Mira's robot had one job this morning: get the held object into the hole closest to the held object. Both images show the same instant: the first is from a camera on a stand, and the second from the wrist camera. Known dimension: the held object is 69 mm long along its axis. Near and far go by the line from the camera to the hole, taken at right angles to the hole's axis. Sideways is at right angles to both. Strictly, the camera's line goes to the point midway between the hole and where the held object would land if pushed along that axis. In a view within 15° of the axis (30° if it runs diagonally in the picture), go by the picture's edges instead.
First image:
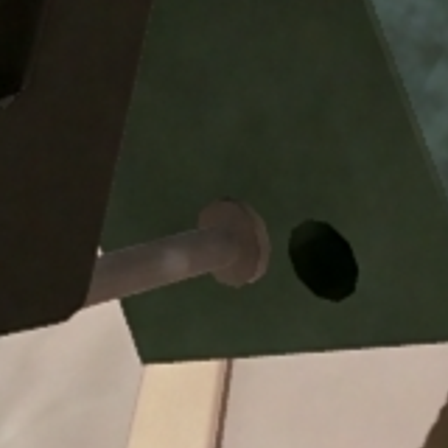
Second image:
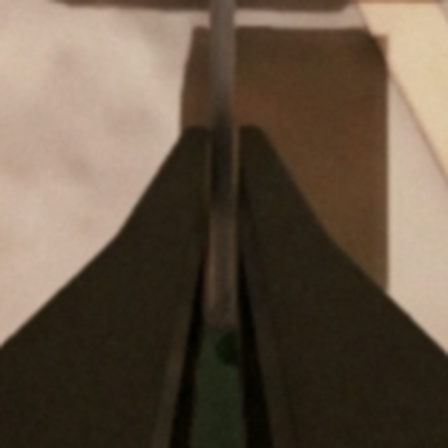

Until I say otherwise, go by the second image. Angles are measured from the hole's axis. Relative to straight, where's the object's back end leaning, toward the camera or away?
It's leaning toward the camera.

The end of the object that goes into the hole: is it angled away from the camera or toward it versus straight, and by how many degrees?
Away from the camera, 8.2°

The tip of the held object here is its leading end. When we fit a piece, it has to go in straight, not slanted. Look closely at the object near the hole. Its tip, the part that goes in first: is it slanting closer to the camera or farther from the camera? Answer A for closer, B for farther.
B

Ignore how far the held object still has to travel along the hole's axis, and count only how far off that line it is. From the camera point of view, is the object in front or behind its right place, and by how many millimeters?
In front, 5.7 mm

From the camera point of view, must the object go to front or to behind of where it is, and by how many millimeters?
To behind, 5.7 mm

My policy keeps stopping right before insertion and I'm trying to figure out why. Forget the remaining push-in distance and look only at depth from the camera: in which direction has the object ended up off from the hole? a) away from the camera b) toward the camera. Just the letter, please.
b

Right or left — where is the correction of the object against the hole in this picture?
Right

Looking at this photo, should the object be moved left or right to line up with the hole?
It should be moved right.

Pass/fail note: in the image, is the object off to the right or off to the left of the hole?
Off to the left
